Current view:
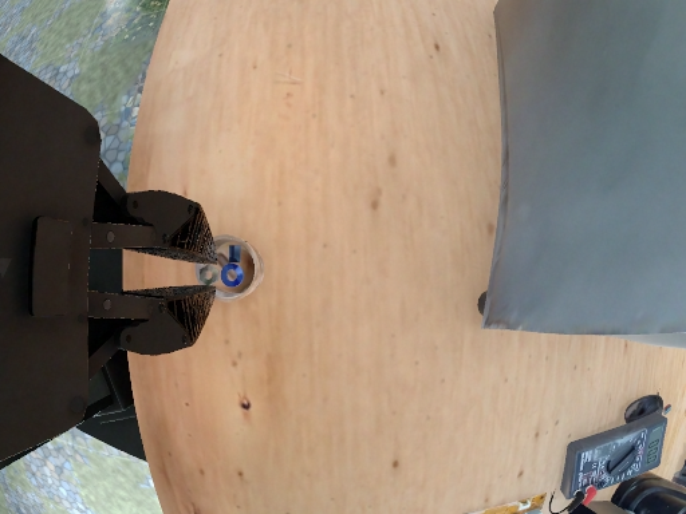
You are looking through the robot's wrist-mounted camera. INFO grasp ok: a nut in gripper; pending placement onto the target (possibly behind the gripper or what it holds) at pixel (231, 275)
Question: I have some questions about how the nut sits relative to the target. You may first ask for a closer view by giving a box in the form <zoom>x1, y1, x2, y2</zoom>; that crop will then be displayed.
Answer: <zoom>150, 220, 290, 360</zoom>
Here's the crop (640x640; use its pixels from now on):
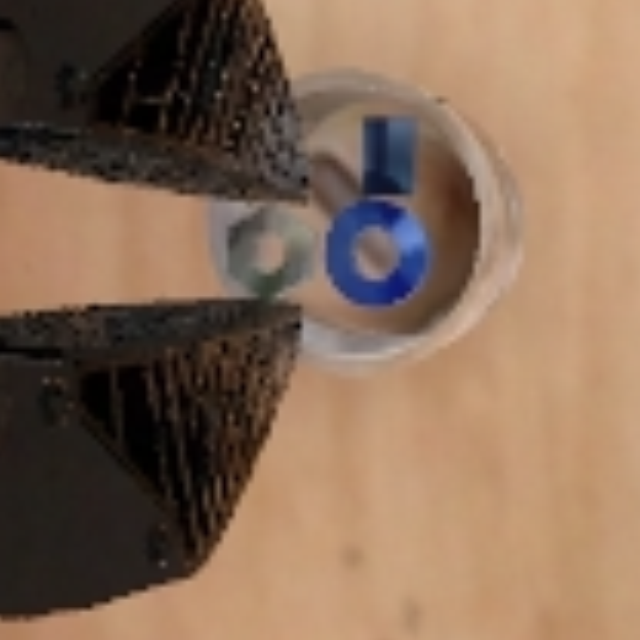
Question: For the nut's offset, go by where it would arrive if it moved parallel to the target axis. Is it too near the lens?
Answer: No
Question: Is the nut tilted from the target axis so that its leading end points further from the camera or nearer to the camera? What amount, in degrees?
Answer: Hard to tell from this view: somewhere between 26° nearer and 19° further. A closer look or another angle would help.
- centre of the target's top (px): [373, 253]
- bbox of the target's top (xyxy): [323, 200, 424, 307]
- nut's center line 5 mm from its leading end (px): [266, 252]
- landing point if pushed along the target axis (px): [319, 254]
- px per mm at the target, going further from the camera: 6.4
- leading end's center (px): [278, 252]
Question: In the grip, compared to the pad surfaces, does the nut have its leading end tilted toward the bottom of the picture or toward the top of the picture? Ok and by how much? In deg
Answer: Can't tell exactly from this view: probably between 26° up and 13° down. I'd look again from closer, or from another side.
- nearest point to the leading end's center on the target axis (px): [336, 252]
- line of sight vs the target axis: 16°
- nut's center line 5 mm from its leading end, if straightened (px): [266, 252]
